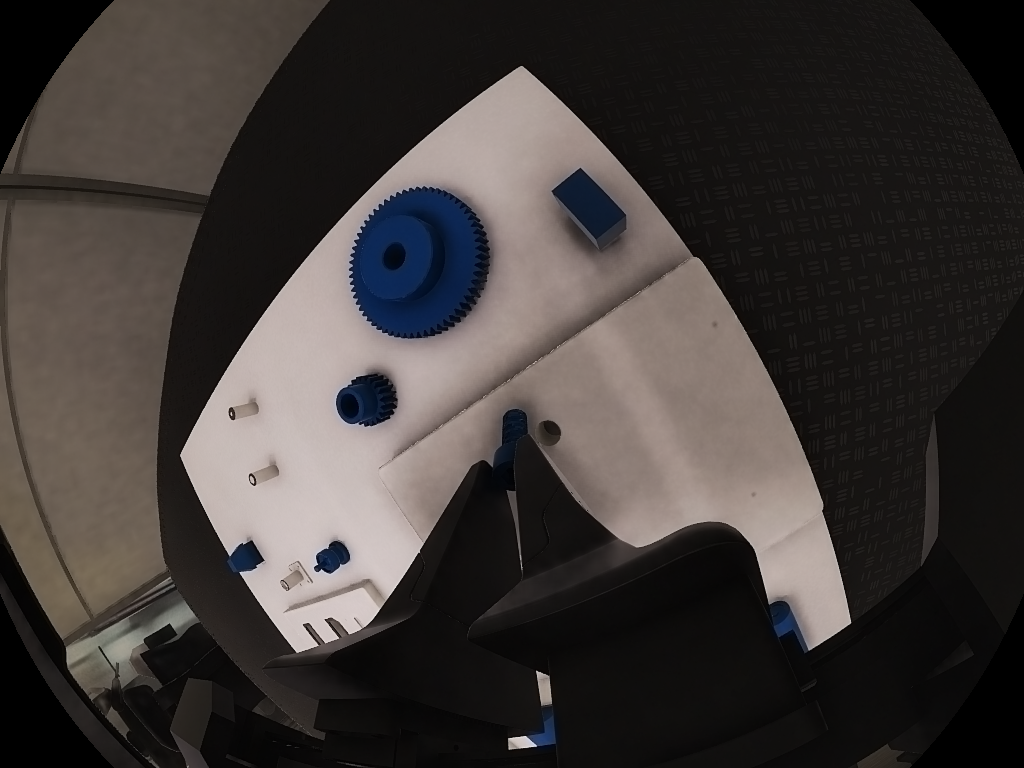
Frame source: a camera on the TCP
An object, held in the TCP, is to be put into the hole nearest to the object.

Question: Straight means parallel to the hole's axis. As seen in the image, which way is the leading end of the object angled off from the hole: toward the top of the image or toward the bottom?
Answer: top

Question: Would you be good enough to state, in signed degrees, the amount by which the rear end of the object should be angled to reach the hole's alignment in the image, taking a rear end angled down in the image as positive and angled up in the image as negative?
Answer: -23°

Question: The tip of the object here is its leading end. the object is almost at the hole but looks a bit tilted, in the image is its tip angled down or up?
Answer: its tip is angled up.

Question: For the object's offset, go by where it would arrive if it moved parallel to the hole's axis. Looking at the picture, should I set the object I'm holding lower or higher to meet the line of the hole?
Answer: lower

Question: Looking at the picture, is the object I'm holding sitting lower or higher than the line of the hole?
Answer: higher

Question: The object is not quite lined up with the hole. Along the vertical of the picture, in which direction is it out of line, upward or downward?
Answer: Upward

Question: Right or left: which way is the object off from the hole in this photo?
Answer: It's off to the left.

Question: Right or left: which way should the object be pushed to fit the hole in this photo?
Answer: It should be pushed to the right.

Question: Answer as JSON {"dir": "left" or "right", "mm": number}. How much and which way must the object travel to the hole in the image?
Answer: {"dir": "right", "mm": 10.8}

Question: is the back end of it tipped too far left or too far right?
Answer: right

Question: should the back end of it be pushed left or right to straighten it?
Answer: left
